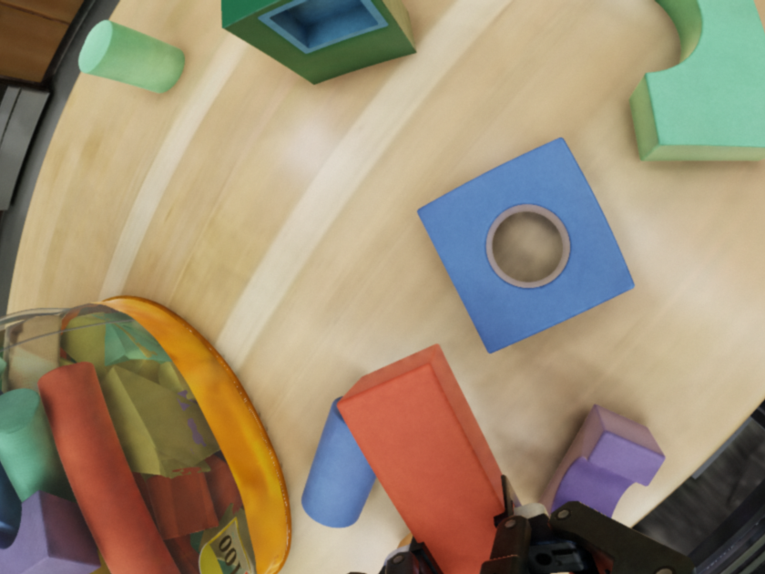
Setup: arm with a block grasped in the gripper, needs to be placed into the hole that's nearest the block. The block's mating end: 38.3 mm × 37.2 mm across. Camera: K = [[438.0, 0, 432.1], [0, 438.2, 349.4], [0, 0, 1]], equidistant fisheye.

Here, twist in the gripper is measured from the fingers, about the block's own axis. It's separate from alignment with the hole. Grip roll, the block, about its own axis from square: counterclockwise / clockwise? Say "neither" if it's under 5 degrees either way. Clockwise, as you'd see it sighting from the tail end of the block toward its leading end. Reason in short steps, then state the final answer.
Across its leading end, its midline runs from (348, 389) to (434, 350)
Square in the fingers, that would run from (348, 388) to (434, 350)
So it's rolled about 1° clockwise
Answer: neither
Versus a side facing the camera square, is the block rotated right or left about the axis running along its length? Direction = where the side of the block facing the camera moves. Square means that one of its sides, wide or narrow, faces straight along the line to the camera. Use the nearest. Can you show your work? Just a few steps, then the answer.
Across its leading end, its midline runs from (348, 389) to (434, 350)
Square to the camera, that would run from (346, 392) to (433, 348)
So it's rolled about 16° left
Answer: left
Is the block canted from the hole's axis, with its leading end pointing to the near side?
no
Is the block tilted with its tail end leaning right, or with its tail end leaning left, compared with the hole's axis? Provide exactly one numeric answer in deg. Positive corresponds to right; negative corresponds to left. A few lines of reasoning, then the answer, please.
Leading end at (390, 370)
50 mm back along its center line: (445, 479)
If it were straight, that would be at (414, 486)
The difference has a component of 31.7 px right
At about 2.45 px/mm, that's 31.7 / 2.45 = 12.9 mm
Its tail end leans asin(12.9 / 50) = 15° that way, so its leading end points left
Answer: 15
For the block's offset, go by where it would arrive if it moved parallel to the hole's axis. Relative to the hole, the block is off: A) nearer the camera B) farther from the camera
A
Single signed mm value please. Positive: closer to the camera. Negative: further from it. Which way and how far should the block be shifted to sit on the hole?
-22.3
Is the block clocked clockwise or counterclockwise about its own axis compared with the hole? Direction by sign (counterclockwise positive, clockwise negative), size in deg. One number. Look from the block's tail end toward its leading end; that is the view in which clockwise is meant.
-8
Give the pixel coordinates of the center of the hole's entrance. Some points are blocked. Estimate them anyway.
(326, 19)
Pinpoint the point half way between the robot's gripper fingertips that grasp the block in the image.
(472, 507)
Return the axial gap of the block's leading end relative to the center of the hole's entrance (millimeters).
160.4
